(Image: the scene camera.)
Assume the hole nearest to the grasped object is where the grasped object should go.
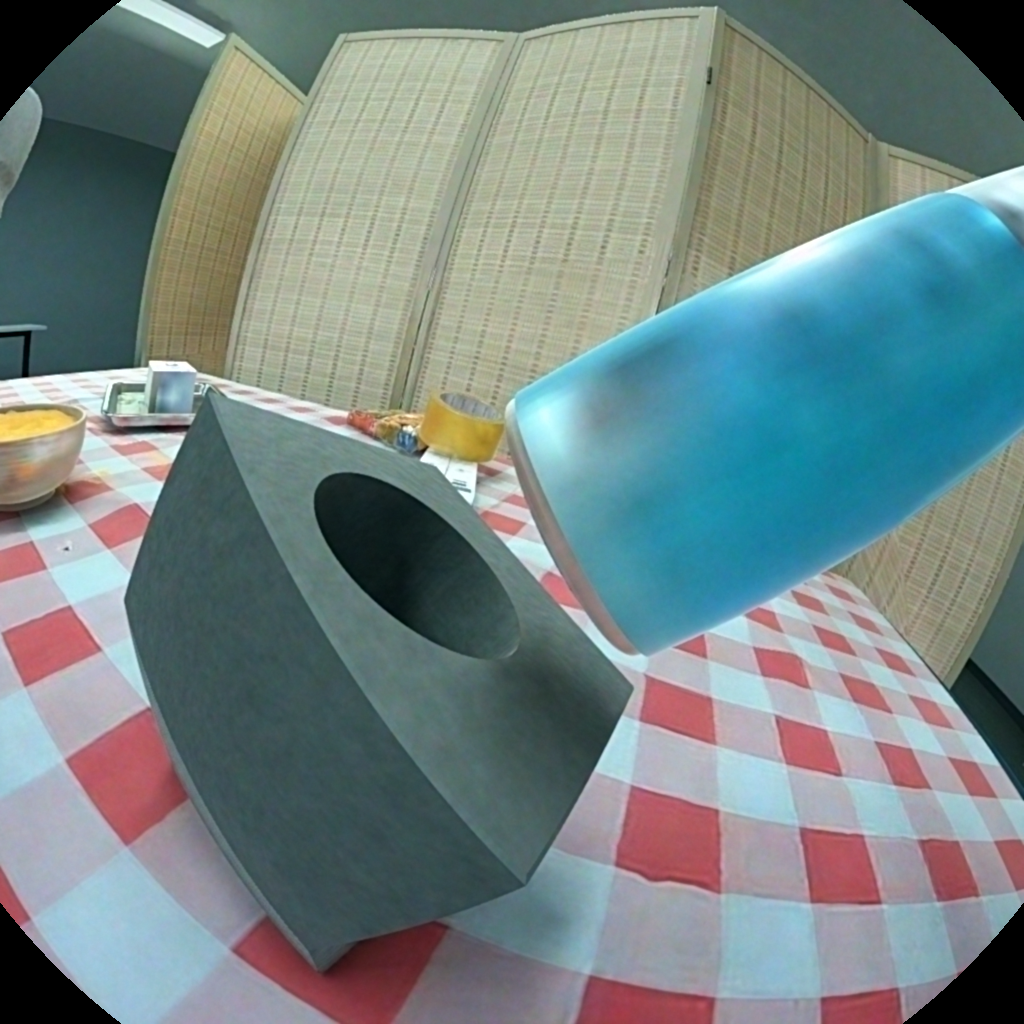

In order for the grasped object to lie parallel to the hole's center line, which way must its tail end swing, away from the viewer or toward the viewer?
Away

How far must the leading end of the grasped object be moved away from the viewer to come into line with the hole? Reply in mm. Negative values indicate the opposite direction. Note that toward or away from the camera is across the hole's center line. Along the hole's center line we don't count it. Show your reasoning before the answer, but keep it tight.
Leading end at (571, 529), hole at (425, 556)
Gap along the axis ≈ 22.3 mm
Pushed straight in, it lands at (479, 622)
Its miss has a component of 11.1 px toward the viewer
Scale that way ≈ 2.36 px/mm
Offset = 11.1 / 2.36 = 4.7 mm
=> 4.7

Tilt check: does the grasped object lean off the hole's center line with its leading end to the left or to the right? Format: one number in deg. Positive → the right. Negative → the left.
-19

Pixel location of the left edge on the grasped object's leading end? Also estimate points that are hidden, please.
(504, 409)

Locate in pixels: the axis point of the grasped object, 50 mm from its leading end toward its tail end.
(841, 387)

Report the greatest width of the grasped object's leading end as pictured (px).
276 px

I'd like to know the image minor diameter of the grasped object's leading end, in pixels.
61 px

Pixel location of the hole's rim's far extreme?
(459, 532)

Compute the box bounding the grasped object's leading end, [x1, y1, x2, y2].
[495, 409, 628, 658]

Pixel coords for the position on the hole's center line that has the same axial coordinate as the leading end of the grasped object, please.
(507, 464)
